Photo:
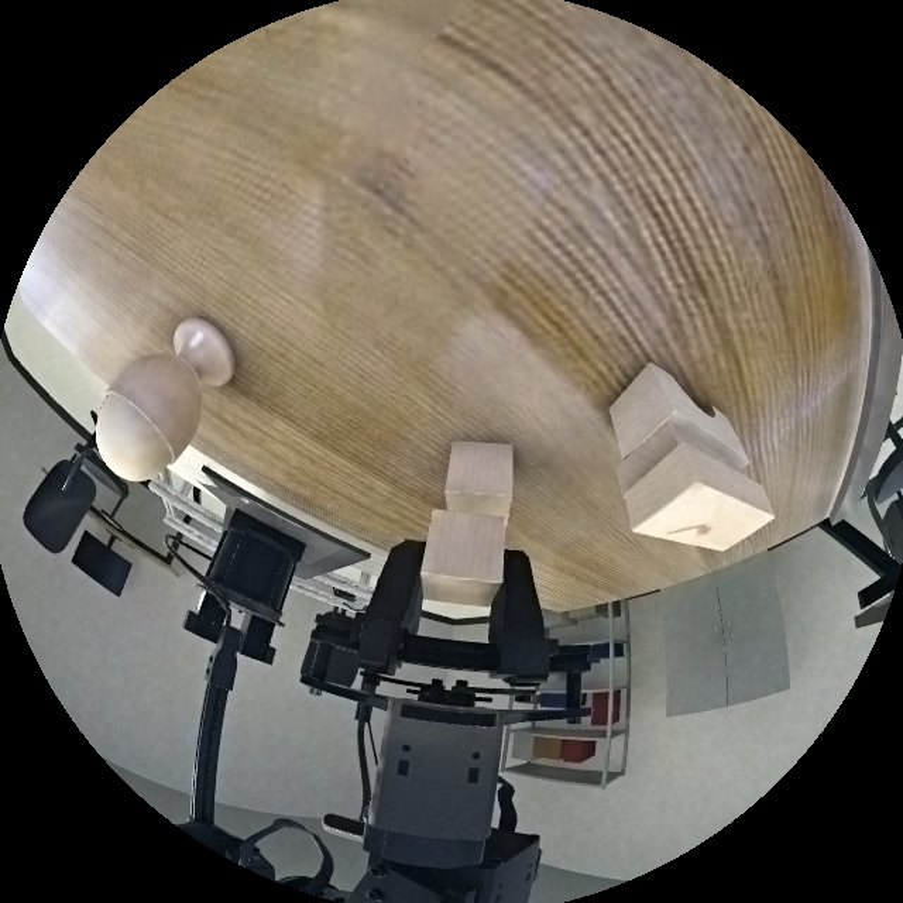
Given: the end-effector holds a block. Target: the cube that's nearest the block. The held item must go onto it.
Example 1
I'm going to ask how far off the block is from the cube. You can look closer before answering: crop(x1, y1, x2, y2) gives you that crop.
crop(390, 410, 600, 620)
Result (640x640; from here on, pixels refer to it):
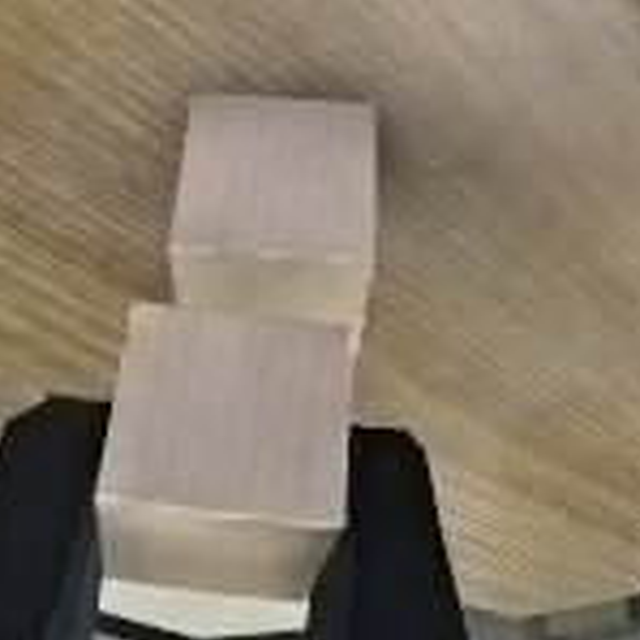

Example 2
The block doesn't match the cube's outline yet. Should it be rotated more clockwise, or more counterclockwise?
It should be rotated more counterclockwise.

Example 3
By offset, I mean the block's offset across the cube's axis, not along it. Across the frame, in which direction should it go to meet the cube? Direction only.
right

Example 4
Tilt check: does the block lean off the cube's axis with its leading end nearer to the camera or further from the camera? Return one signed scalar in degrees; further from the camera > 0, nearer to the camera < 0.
5

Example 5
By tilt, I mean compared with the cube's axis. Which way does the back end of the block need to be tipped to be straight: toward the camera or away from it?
The back end needs to be tipped away from the camera.

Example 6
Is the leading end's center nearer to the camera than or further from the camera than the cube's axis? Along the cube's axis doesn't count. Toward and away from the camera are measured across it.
Nearer

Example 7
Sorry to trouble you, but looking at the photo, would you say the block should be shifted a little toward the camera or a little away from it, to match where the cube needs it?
away
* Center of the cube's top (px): (270, 306)
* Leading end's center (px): (233, 367)
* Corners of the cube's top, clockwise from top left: (167, 246), (376, 261), (357, 357), (180, 343)
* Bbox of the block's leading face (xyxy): [132, 296, 352, 425]
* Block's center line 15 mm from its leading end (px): (222, 461)
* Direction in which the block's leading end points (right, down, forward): [0.12, -0.70, 0.71]
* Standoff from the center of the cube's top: 13.5 mm
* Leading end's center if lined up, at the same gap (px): (262, 386)
